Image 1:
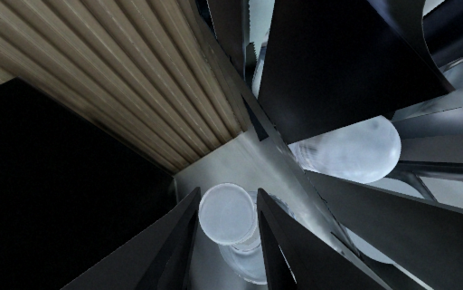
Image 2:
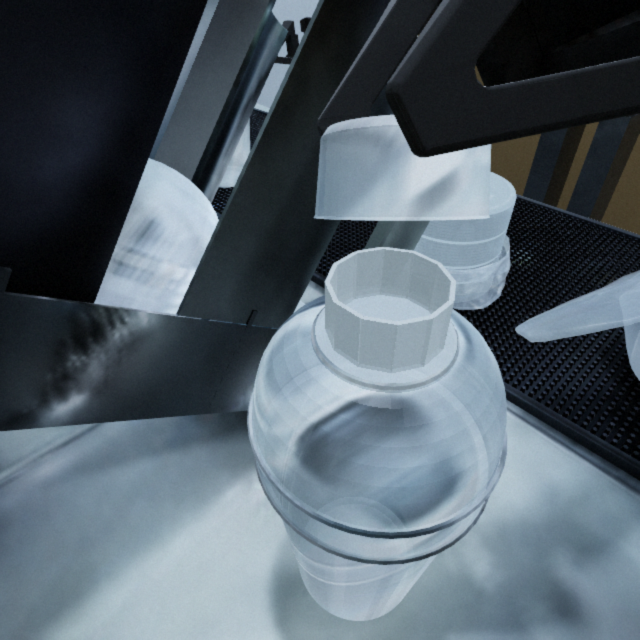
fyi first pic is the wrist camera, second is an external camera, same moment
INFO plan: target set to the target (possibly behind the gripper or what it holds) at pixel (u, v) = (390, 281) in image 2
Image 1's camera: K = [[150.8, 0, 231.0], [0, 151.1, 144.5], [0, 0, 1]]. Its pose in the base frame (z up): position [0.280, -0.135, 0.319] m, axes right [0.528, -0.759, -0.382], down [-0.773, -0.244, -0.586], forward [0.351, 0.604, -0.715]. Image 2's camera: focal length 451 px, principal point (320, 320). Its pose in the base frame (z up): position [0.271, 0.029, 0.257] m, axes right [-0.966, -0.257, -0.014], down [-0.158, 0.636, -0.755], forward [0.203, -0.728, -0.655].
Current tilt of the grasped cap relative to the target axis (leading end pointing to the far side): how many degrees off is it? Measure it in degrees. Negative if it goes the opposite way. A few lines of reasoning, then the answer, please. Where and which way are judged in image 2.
If it were straight, the grasped cap would be seen about 62° from end-on
It's seen about 88° from end-on
Its tail end leans 88 - 62 = 26° to the far side, so its leading end points to the near side
Final answer: -26
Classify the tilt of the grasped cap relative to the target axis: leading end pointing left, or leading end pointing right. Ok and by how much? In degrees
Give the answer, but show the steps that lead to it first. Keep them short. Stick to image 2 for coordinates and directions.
Leading end at (398, 217)
10 mm back along its center line: (400, 175)
If it were straight, that would be at (402, 178)
The difference has a component of 3.1 px left
At about 4.23 px/mm, that's 3.1 / 4.23 = 0.7 mm
Its tail end leans asin(0.7 / 10) = 4° that way, so its leading end points right
Final answer: 4 degrees right
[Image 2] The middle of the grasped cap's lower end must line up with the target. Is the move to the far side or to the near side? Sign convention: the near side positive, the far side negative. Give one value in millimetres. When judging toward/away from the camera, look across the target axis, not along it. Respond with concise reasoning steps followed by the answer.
Image 2: leading end at (398, 217), target at (390, 281)
Image 1: leading end at (228, 213), target at (237, 219)
Let g be the gap along the axis, d the offset away from image 2's camera, and s the offset to the right in image 2
s ≈ 0.4 mm
In image 2 it looks 16.1 mm out along the axis: 0.81 g + 0.58 d = 16.1
In image 1 it looks 8.4 mm out along the axis: 0.41 g - 0.91 d - 0.06 s = 8.4
Solving: g = 20.0 mm, d = -0.2 mm
Final answer: -0.2
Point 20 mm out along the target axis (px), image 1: (228, 213)
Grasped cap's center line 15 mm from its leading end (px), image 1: (228, 210)
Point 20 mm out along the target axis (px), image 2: (397, 216)
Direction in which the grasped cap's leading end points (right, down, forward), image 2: [0.01, 0.97, 0.25]
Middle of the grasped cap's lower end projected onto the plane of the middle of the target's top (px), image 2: (391, 282)
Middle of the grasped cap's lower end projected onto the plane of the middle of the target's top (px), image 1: (237, 219)
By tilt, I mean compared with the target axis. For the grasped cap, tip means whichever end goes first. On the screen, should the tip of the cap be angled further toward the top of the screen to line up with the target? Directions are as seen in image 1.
No
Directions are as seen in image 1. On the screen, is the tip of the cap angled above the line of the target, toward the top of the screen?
Yes
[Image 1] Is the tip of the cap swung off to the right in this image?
No.
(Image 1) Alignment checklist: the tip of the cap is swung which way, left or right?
left
